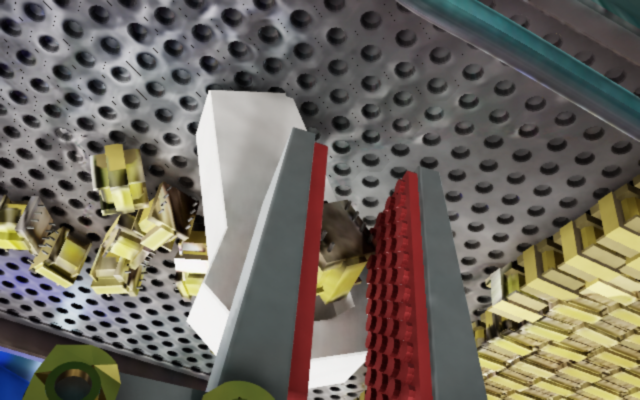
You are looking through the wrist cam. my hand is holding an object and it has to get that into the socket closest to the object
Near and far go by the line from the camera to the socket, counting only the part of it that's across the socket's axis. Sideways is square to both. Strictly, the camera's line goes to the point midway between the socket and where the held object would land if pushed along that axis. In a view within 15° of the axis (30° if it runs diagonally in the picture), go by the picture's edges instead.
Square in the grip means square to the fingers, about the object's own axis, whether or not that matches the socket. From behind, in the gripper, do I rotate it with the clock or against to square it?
with
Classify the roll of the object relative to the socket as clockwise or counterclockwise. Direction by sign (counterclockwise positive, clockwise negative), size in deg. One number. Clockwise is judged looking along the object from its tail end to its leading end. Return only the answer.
+11
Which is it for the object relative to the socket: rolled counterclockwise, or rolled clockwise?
Counterclockwise
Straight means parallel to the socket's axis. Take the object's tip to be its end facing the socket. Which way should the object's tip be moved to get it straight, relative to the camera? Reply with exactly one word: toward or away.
away
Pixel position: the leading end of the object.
x=316, y=270
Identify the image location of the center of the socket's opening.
x=303, y=274
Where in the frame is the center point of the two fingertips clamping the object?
x=347, y=200
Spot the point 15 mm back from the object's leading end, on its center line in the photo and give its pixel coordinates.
x=339, y=226
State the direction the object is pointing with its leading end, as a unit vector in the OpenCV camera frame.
[-0.33, 0.69, 0.65]
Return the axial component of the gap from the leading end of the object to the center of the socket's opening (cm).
0.37 cm
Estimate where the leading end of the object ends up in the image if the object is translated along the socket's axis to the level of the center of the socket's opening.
x=310, y=278
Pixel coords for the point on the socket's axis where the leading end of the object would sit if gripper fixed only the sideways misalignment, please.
x=308, y=266
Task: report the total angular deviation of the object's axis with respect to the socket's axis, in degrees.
9°
